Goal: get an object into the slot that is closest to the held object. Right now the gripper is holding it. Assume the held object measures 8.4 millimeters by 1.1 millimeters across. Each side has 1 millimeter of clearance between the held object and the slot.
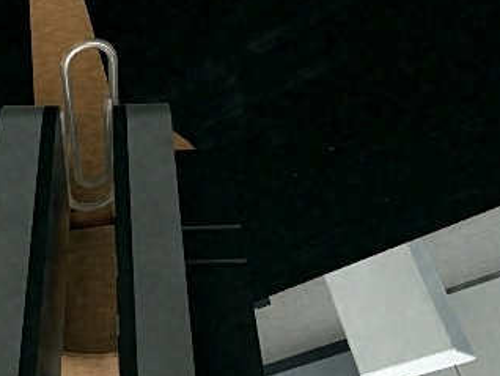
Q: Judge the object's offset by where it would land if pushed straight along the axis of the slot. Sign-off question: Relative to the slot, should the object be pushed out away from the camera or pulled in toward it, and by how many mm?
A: Out away from the camera, 3 mm
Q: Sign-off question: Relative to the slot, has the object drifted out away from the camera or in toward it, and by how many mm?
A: In toward the camera, 3 mm
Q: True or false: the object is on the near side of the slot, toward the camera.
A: True
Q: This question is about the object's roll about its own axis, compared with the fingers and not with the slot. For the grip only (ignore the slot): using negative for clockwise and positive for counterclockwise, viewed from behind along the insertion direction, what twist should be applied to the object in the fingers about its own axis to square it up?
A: -16°
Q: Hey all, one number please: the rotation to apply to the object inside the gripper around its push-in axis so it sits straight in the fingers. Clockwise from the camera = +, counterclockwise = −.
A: 16°
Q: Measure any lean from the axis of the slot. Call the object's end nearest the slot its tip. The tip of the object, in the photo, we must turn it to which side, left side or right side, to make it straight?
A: left
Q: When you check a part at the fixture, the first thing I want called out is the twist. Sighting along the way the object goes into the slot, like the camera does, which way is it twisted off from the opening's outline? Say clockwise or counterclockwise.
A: counterclockwise
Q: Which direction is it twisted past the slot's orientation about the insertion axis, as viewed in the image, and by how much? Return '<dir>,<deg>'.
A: counterclockwise,7
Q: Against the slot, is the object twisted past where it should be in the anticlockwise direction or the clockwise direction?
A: anticlockwise
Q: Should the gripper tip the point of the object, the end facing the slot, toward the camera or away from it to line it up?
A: Away from it
